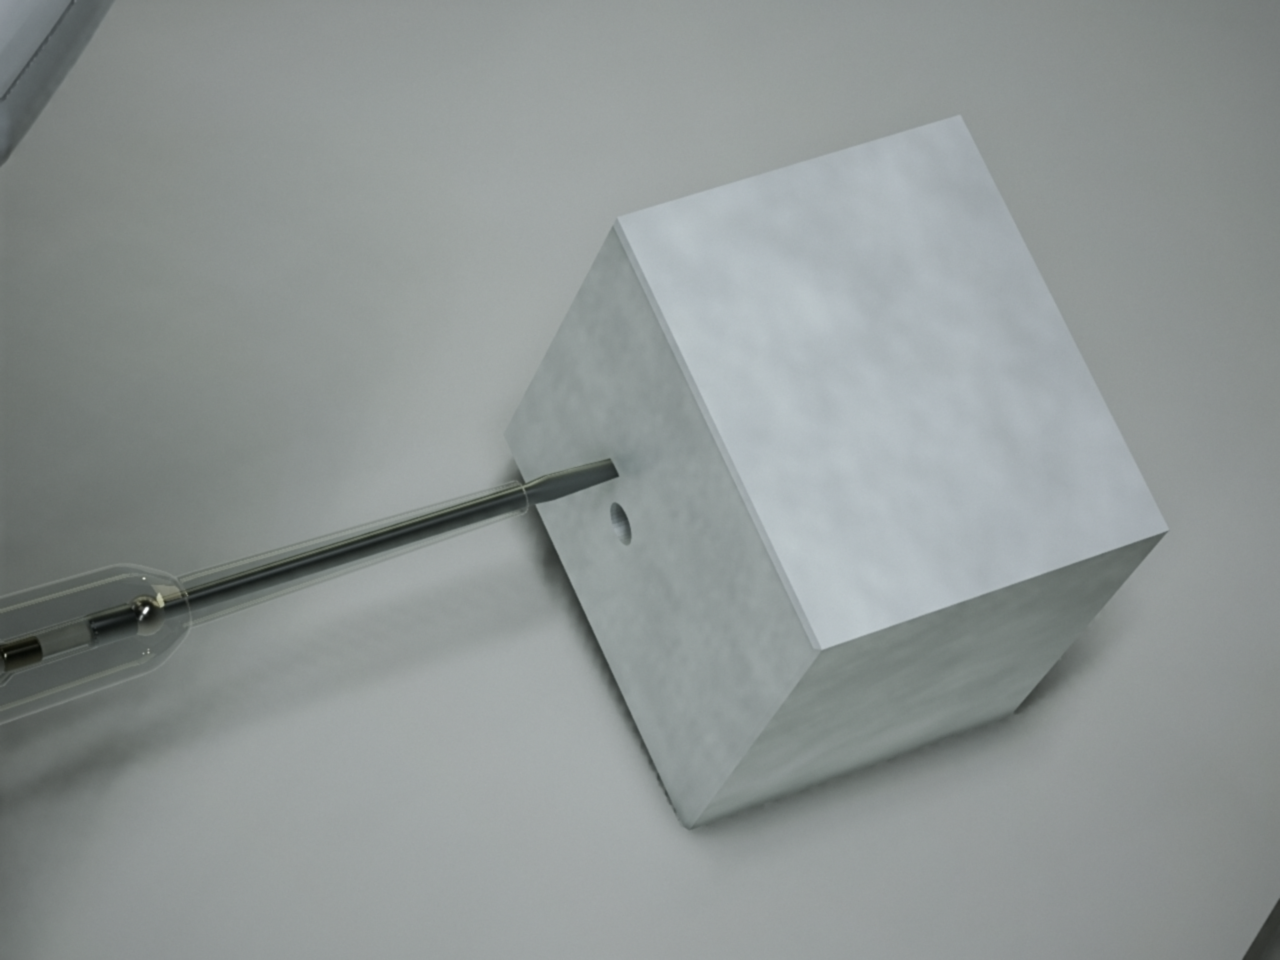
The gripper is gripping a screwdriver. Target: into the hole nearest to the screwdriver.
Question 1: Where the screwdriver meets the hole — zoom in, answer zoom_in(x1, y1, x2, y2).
zoom_in(420, 310, 710, 600)
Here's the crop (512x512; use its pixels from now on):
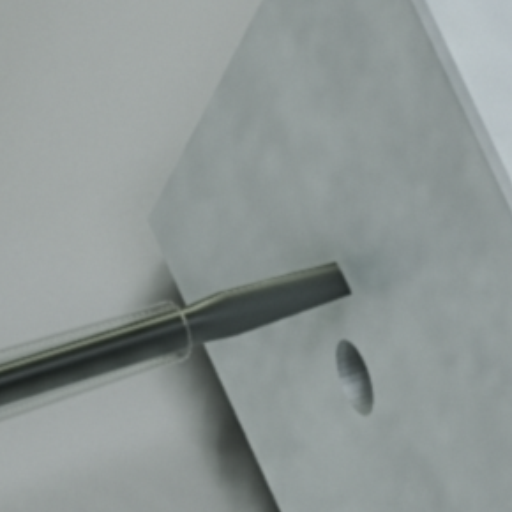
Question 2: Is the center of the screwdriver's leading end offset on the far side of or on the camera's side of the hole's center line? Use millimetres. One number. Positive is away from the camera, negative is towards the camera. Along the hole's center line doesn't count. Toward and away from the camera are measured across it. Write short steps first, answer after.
Leading end at (343, 277), hole at (354, 377)
Gap along the axis ≈ 0.7 mm
Pushed straight in, it lands at (351, 275)
Its miss has a component of 28.4 px towards the camera
Scale that way ≈ 5.13 px/mm
Offset = 28.4 / 5.13 = 5.5 mm
So: -5.5
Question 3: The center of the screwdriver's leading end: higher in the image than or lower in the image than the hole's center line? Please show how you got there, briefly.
Leading end at (343, 277), hole at (354, 377)
Gap along the axis ≈ 0.7 mm
Pushed straight in, it lands at (351, 275)
Its miss has a component of 98.6 px up in the image
Scale that way ≈ 13.76 px/mm
Offset = 98.6 / 13.76 = 7.2 mm
So: higher
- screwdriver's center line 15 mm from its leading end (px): (159, 335)
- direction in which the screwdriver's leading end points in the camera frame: [0.87, -0.28, 0.40]
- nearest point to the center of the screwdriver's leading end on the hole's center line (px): (346, 380)
